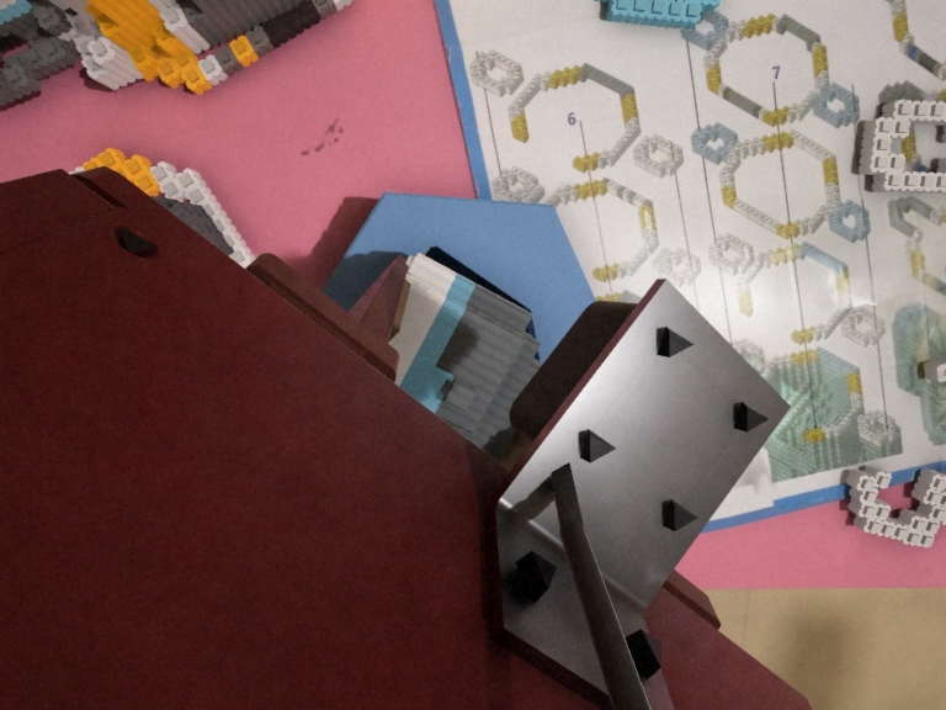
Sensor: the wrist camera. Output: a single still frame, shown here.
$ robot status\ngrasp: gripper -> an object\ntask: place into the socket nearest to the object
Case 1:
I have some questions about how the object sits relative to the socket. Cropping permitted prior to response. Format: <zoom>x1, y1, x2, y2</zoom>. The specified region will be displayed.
<zoom>280, 190, 590, 500</zoom>
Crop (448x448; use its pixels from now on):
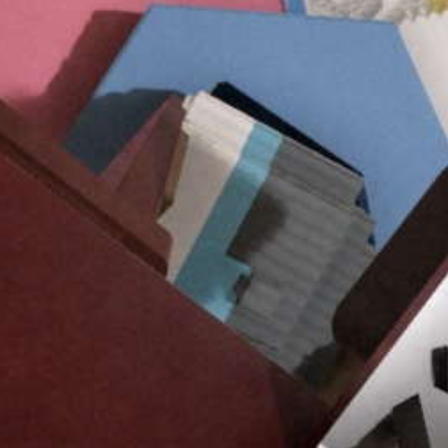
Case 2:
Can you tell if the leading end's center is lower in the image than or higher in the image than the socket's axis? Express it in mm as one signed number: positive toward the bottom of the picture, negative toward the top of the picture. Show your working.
Leading end at (252, 230), socket at (260, 221)
Gap along the axis ≈ 8.8 mm
Pushed straight in, it lands at (251, 224)
Its miss has a component of 2.3 px toward the bottom of the picture
Scale that way ≈ 4.64 px/mm
Offset = 2.3 / 4.64 = 0.5 mm
Answer: 0.5
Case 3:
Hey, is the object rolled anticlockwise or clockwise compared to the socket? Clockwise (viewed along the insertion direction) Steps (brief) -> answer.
Across its leading end, its midline runs from (148, 176) to (352, 282)
Matched to the socket, that would run from (154, 166) to (346, 291)
So it's rolled about 6° anticlockwise
Answer: Anticlockwise
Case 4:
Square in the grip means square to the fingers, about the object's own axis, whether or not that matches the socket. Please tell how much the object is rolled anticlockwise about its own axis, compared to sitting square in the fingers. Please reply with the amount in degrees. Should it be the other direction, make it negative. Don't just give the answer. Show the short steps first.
Across its leading end, its midline runs from (148, 176) to (352, 282)
Square in the fingers, that would run from (163, 154) to (337, 303)
So it's rolled about 13° anticlockwise
Answer: 13
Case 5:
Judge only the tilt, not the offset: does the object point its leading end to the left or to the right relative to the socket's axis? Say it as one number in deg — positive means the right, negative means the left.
-1
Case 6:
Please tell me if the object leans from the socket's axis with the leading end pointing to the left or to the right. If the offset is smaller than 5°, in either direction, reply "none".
none
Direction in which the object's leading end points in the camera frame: [-0.06, -0.19, 0.98]
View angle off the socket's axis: 9°
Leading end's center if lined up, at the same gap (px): (261, 228)
